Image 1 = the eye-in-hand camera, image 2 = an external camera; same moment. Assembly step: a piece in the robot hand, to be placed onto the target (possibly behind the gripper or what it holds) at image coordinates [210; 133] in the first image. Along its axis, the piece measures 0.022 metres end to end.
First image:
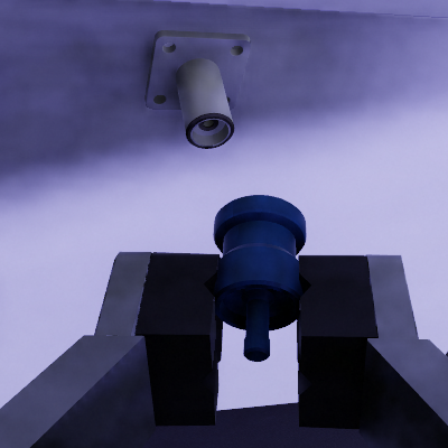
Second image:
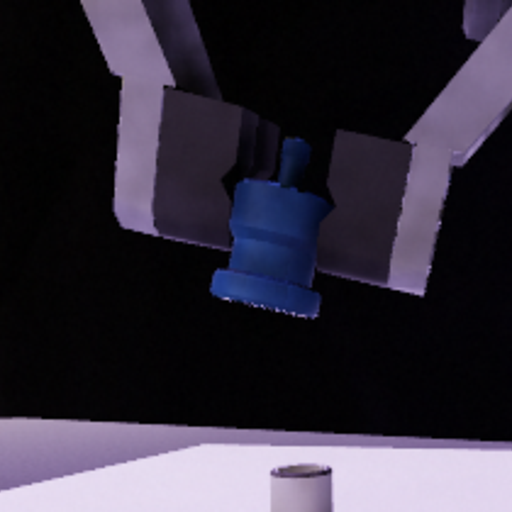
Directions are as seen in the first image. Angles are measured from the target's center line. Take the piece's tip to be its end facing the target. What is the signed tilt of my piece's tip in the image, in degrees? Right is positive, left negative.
13°
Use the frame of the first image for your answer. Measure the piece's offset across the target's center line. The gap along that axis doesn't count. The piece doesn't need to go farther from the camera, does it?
Yes, it does.
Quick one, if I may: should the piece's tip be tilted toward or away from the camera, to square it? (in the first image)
Toward
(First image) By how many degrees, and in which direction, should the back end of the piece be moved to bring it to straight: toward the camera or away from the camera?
2°, away from the camera
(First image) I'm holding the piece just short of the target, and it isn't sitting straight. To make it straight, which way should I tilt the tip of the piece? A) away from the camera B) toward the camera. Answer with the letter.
B
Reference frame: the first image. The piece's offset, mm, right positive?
4 mm
